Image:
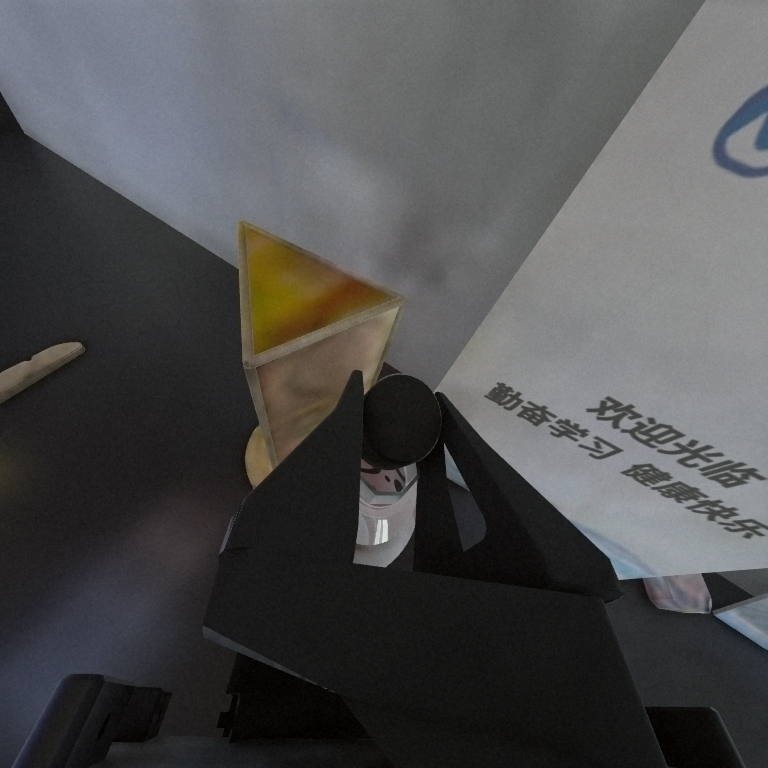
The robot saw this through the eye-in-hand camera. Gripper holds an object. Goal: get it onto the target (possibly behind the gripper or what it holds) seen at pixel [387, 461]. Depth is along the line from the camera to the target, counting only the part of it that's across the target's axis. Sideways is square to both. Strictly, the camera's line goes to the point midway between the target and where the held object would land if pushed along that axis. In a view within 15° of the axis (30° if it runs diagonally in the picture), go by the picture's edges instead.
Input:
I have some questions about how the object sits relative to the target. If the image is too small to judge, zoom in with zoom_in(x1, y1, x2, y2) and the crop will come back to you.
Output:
zoom_in(290, 330, 480, 520)
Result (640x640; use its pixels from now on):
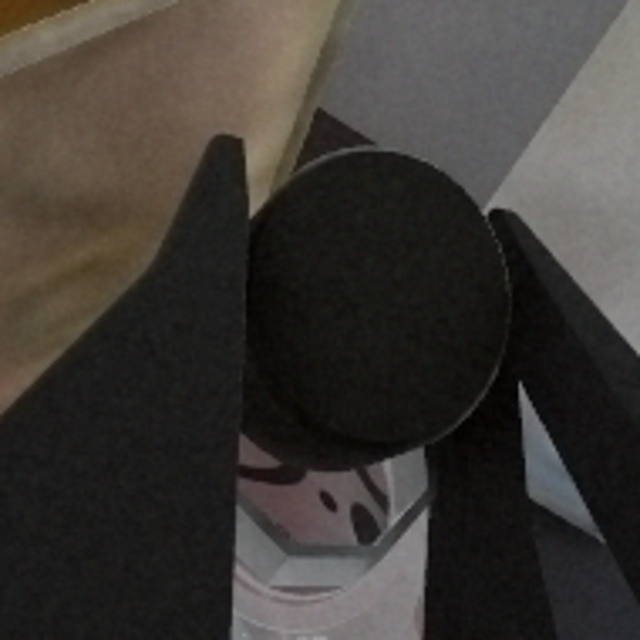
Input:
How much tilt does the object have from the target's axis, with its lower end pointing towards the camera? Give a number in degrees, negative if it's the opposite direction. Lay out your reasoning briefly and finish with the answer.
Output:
Lower end at (333, 325)
10 mm back along its center line: (362, 306)
If it were straight, that would be at (355, 284)
The difference has a component of 13.2 px towards the camera
At about 8.04 px/mm, that's 13.2 / 8.04 = 1.6 mm
Its back end leans asin(1.6 / 10) = 9° that way, so its lower end points away from the camera
Final answer: -9
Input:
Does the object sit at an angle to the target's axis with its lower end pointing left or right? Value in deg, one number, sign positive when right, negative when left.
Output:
-11
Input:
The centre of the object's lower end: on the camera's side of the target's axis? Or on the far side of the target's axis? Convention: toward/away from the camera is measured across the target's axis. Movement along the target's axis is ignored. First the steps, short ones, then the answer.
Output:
Lower end at (333, 325), target at (329, 444)
Gap along the axis ≈ 7.9 mm
Pushed straight on, it lands at (317, 353)
Its miss has a component of 70.6 px away from the camera
Scale that way ≈ 7.76 px/mm
Offset = 70.6 / 7.76 = 9.1 mm
Final answer: Far side
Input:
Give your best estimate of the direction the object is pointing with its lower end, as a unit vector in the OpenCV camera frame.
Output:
[-0.30, 0.31, 0.90]
